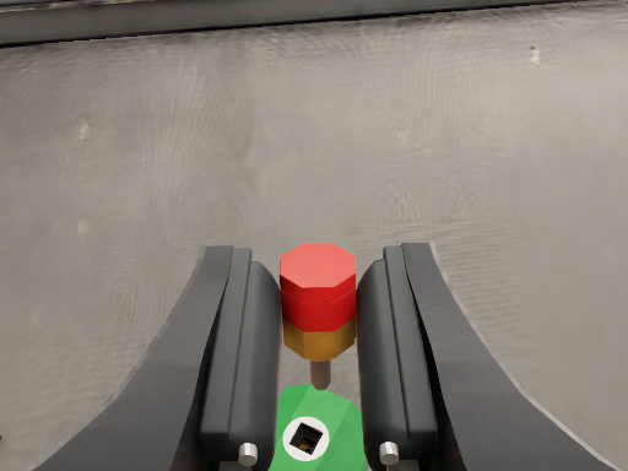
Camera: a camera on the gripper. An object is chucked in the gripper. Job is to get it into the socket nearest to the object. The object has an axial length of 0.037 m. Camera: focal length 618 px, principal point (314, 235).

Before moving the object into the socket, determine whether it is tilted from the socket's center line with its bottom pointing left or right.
Left
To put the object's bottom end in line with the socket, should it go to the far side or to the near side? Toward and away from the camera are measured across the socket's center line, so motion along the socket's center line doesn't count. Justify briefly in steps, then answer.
Bottom at (320, 385), socket at (306, 438)
Gap along the axis ≈ 30.1 mm
Pushed straight in, it lands at (324, 439)
Its miss has a component of 3.0 px to the near side
Scale that way ≈ 3.4 px/mm
Offset = 3.0 / 3.4 = 0.9 mm
=> Far side
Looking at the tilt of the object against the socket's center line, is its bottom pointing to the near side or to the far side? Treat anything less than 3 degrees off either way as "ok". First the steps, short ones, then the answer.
If it were straight, the object would be seen about 29° from end-on
It's seen about 43° from end-on
Its top leans 43 - 29 = 14° to the far side, so its bottom points to the near side
=> Near side
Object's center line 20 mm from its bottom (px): (319, 324)
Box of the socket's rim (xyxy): [290, 423, 322, 453]
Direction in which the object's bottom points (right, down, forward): [0.03, 0.83, 0.55]
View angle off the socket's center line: 25 degrees
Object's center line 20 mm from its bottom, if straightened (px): (318, 340)
